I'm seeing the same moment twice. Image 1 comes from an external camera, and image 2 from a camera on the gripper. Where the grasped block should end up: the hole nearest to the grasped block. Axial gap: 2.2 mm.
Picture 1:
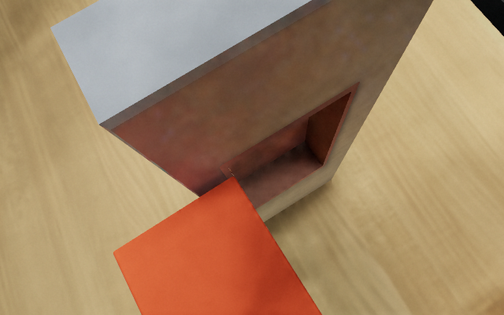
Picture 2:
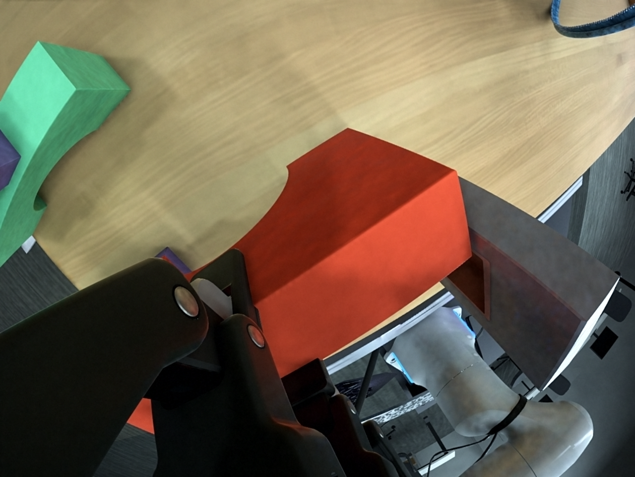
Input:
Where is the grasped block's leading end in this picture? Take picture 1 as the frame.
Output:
(205, 227)
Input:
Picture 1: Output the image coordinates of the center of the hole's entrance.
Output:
(289, 166)
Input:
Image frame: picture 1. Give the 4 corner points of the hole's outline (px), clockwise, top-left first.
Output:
(227, 166), (351, 91), (322, 165), (254, 208)
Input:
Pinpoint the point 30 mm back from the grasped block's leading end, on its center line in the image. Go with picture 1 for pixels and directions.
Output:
(250, 304)
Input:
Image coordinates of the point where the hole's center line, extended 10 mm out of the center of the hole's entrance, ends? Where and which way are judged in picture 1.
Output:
(305, 189)
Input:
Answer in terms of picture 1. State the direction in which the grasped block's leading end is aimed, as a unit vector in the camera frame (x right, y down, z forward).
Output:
[-0.53, -0.80, 0.30]
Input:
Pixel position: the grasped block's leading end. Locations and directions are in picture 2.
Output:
(402, 179)
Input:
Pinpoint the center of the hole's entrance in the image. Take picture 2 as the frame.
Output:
(431, 243)
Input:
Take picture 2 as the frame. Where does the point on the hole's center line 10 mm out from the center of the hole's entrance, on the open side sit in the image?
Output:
(414, 255)
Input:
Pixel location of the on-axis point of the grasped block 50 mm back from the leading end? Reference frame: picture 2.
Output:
(298, 248)
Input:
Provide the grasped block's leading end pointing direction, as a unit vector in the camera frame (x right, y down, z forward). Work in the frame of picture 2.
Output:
[0.83, -0.55, -0.01]
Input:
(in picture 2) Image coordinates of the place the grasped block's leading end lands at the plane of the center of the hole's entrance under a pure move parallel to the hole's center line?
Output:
(407, 176)
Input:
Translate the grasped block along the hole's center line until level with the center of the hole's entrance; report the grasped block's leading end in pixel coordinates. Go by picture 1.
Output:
(203, 222)
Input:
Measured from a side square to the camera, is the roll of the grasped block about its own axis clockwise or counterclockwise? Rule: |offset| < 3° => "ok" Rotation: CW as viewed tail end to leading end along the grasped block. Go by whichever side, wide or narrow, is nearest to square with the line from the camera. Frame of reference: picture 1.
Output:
counterclockwise
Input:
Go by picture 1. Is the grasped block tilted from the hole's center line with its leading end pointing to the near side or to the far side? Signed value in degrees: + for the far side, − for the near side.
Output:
+1
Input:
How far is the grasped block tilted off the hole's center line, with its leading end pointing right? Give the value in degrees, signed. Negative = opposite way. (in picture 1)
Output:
-1
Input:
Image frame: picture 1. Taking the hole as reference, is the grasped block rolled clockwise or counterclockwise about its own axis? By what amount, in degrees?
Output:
0°
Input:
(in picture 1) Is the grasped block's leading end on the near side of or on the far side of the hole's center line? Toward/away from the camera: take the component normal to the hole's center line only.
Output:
far side
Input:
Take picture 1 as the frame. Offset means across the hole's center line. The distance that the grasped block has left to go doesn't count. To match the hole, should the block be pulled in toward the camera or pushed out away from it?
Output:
Pulled in
